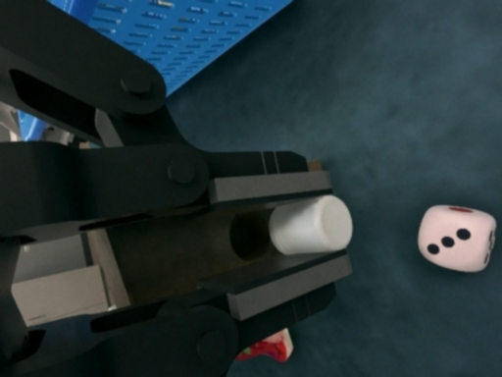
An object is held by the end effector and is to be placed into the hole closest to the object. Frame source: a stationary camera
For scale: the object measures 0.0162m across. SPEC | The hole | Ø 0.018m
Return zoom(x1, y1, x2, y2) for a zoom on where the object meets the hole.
zoom(180, 160, 350, 330)
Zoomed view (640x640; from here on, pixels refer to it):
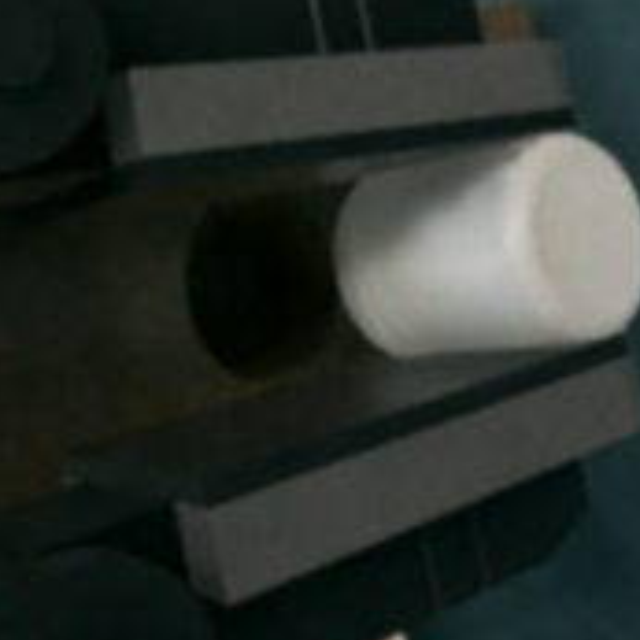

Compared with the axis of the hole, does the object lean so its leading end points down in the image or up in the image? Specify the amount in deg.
1 degree down

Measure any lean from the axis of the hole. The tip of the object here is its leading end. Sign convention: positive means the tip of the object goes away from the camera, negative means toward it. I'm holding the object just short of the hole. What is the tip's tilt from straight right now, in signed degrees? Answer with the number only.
5

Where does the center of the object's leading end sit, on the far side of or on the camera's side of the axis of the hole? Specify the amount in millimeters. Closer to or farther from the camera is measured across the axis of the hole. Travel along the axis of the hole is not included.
3 mm to the far side

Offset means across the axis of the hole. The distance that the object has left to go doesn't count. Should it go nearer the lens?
Yes

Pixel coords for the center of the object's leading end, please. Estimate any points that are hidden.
(409, 260)

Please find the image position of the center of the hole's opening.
(265, 282)

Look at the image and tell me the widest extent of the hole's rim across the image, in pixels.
199

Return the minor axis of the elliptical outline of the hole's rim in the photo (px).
150

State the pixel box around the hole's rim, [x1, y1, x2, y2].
[184, 185, 336, 383]

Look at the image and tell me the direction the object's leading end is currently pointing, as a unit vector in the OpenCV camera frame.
[-0.57, 0.21, 0.79]

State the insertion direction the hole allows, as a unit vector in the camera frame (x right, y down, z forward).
[-0.64, 0.19, 0.75]

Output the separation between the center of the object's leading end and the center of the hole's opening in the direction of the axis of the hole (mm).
15

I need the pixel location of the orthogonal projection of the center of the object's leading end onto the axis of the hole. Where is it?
(381, 270)

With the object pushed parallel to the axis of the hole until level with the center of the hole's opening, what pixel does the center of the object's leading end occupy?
(292, 272)
